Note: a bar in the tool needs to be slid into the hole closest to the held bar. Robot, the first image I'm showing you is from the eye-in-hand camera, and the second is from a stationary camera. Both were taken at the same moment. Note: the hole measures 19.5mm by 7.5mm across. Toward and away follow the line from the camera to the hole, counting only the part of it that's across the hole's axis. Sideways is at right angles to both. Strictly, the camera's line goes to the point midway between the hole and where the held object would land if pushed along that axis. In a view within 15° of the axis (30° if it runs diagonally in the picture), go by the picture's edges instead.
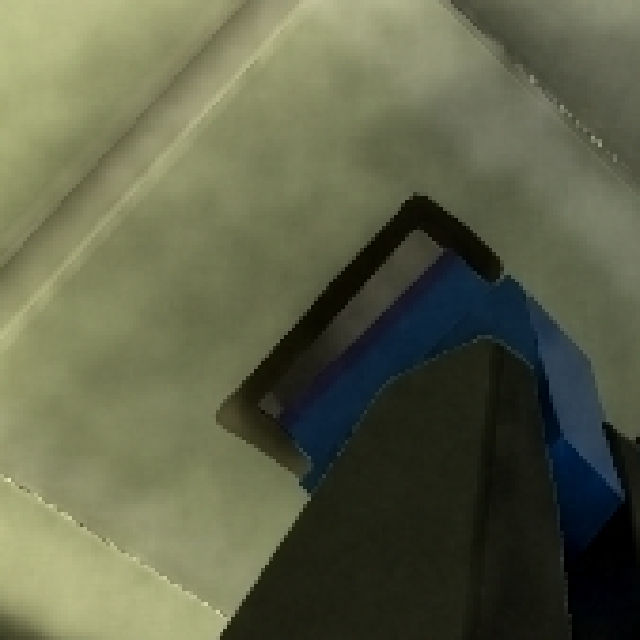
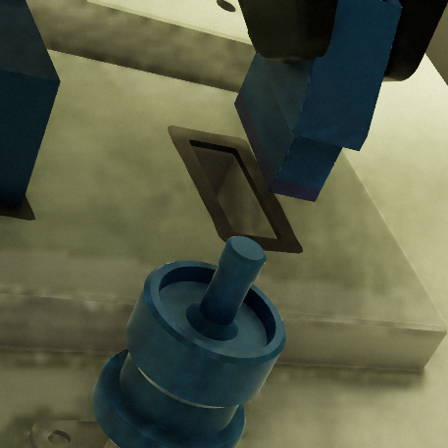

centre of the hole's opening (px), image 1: (365, 339)
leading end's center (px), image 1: (386, 356)
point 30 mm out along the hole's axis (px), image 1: (534, 528)
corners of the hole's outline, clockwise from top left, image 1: (415, 225), (472, 274), (315, 451), (254, 407)
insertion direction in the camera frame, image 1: [-0.47, -0.32, 0.82]
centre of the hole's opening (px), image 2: (235, 188)
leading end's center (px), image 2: (273, 151)
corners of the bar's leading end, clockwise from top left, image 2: (233, 103), (277, 115), (315, 202), (269, 192)
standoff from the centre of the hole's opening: 7.2 mm
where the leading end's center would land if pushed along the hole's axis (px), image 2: (253, 195)
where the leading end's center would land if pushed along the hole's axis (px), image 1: (351, 316)

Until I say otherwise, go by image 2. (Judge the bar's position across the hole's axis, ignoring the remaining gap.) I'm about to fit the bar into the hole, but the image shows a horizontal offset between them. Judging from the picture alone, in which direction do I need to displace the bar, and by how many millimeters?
Left, 2.5 mm.

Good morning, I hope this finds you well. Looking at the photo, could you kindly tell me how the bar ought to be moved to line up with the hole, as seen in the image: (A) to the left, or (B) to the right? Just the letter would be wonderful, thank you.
A

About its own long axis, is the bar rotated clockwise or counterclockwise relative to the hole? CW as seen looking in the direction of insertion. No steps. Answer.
clockwise

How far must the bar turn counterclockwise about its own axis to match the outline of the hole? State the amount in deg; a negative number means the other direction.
5

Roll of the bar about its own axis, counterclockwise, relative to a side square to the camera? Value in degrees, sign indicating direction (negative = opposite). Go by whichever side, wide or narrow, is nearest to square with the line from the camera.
29

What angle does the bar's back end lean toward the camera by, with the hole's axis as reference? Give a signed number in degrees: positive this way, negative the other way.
1

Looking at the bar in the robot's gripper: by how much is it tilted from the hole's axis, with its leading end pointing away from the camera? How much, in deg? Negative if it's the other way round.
1
